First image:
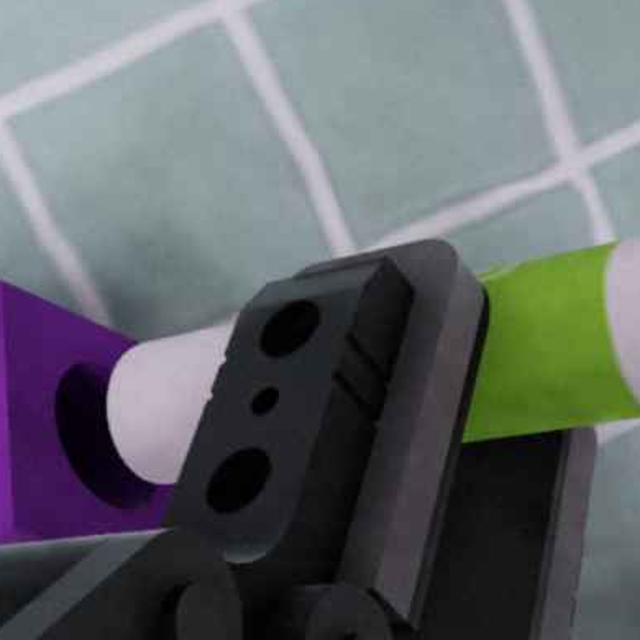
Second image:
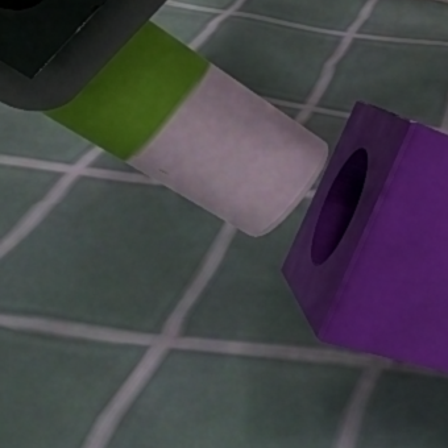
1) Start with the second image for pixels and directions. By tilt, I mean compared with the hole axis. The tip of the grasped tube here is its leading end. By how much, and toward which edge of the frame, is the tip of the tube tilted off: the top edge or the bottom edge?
14° toward the bottom edge
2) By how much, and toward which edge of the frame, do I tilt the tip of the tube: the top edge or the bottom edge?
14° toward the top edge
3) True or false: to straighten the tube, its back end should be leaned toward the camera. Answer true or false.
false
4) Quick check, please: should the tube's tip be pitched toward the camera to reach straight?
Yes
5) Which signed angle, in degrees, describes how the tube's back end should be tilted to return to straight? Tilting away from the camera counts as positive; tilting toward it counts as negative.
+3°
